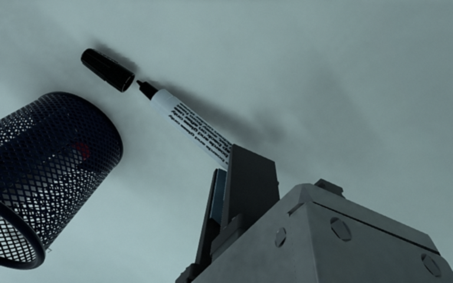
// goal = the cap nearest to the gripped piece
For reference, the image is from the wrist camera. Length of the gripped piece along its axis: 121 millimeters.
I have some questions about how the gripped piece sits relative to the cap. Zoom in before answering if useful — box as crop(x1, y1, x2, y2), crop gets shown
crop(90, 50, 190, 150)
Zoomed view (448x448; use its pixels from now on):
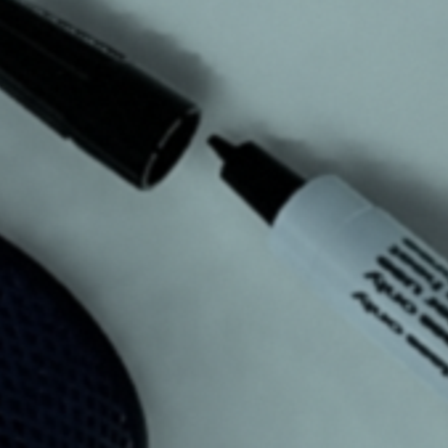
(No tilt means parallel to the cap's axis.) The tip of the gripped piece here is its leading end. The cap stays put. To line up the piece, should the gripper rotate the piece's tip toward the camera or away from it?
Rotate the tip 17.2° toward the camera.
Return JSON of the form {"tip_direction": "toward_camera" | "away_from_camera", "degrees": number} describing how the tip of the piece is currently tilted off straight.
{"tip_direction": "away_from_camera", "degrees": 17.2}
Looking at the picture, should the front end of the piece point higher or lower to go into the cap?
lower
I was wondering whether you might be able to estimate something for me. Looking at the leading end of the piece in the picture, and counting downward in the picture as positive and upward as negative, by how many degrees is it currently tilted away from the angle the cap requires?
-5.3°
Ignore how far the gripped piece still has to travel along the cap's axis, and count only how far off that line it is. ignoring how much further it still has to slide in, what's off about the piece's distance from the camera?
it's too far
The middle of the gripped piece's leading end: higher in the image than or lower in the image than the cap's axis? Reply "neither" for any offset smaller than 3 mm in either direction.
Higher
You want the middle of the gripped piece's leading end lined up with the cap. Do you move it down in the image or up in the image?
Down
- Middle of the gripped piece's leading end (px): [211, 139]
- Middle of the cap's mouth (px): [172, 149]
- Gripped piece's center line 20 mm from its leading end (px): [305, 215]
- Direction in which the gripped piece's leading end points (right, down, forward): [-0.77, -0.63, 0.12]
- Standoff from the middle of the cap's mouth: 2.8 mm
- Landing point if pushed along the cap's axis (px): [196, 128]
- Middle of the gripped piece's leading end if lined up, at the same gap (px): [188, 160]
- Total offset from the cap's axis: 6.8 mm
